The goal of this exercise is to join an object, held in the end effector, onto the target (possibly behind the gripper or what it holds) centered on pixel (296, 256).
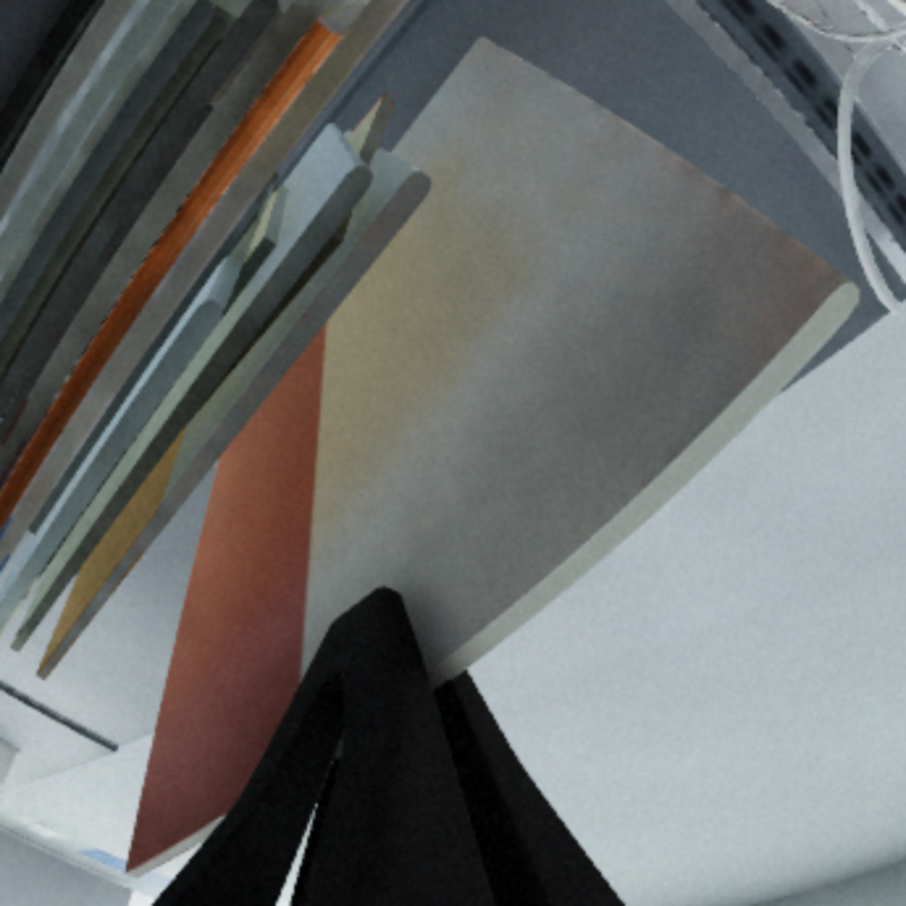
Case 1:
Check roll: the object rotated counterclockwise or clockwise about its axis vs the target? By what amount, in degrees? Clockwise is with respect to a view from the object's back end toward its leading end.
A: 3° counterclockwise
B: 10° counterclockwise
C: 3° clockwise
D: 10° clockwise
B
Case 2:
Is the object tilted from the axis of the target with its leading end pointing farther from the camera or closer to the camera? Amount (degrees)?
closer, 2°
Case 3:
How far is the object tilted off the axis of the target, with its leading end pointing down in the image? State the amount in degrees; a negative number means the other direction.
3
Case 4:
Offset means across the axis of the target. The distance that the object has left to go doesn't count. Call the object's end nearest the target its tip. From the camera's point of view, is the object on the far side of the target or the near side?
The near side
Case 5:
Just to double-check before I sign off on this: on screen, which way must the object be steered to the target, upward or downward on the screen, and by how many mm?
Upward, 8 mm
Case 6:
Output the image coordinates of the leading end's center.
[356, 332]
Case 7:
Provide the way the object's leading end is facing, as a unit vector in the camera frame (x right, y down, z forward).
[-0.82, -0.52, -0.25]
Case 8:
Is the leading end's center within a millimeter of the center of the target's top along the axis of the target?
no
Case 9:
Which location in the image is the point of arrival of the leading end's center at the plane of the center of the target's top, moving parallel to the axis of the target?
[289, 284]
